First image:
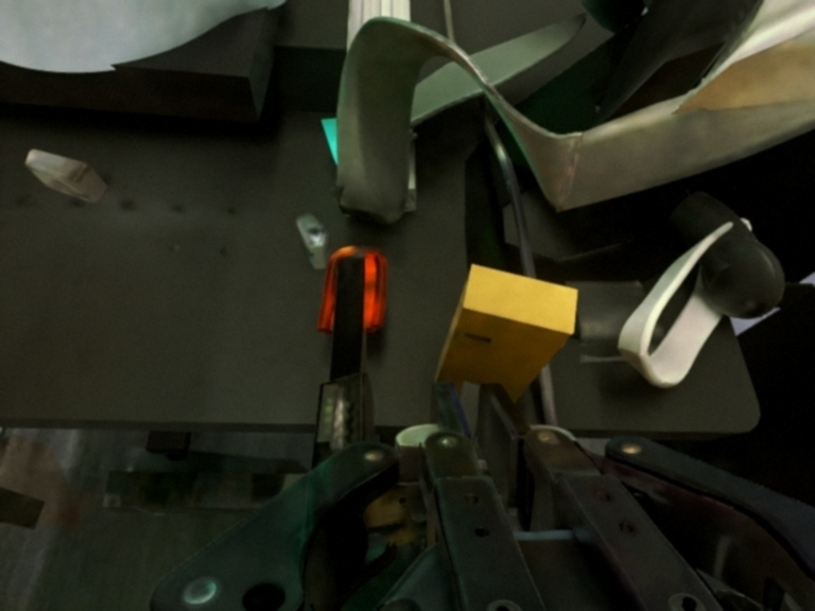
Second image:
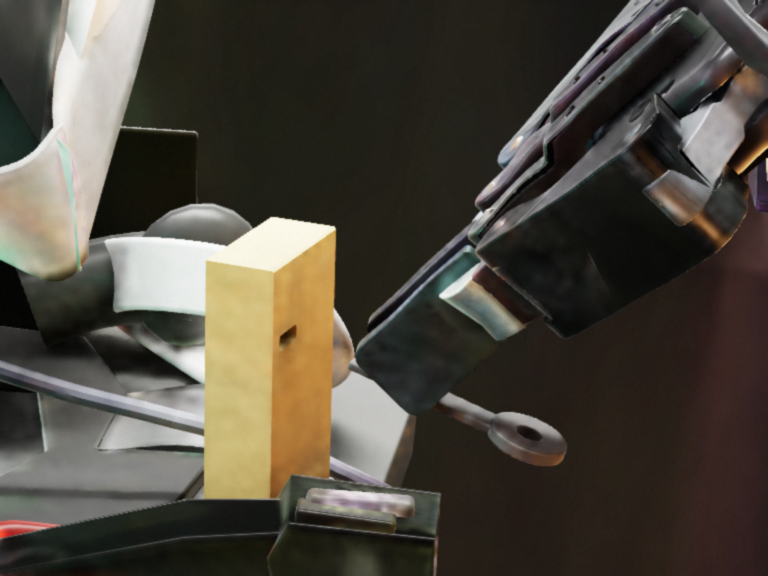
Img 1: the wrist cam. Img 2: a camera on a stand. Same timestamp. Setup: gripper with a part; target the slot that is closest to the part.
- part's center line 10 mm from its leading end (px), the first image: (468, 412)
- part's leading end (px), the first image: (473, 383)
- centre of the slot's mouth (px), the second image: (287, 337)
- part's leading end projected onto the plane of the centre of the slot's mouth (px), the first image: (481, 343)
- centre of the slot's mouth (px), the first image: (477, 337)
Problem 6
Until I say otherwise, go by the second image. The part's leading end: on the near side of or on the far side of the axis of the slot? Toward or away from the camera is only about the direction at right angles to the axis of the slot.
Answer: far side
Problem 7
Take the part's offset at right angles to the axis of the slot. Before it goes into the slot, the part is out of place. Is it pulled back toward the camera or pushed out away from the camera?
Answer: Pushed out
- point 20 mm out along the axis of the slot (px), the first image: (467, 390)
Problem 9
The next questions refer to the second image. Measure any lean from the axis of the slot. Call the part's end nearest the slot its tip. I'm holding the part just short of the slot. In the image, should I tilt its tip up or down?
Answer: Down
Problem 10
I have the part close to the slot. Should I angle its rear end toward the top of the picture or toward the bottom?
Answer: Top
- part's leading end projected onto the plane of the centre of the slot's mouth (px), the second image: (291, 348)
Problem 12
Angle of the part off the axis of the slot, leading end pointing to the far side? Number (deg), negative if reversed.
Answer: -8
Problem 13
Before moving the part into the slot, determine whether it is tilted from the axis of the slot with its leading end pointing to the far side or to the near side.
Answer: near side
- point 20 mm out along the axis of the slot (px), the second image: (369, 352)
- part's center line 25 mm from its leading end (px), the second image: (452, 405)
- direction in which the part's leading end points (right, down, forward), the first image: [0.22, -0.95, 0.21]
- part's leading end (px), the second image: (353, 359)
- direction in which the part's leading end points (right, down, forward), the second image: [-0.89, -0.40, 0.22]
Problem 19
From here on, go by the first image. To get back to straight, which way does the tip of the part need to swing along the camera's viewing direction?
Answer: Away from the camera
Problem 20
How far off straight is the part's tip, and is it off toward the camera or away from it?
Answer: 16°, toward the camera
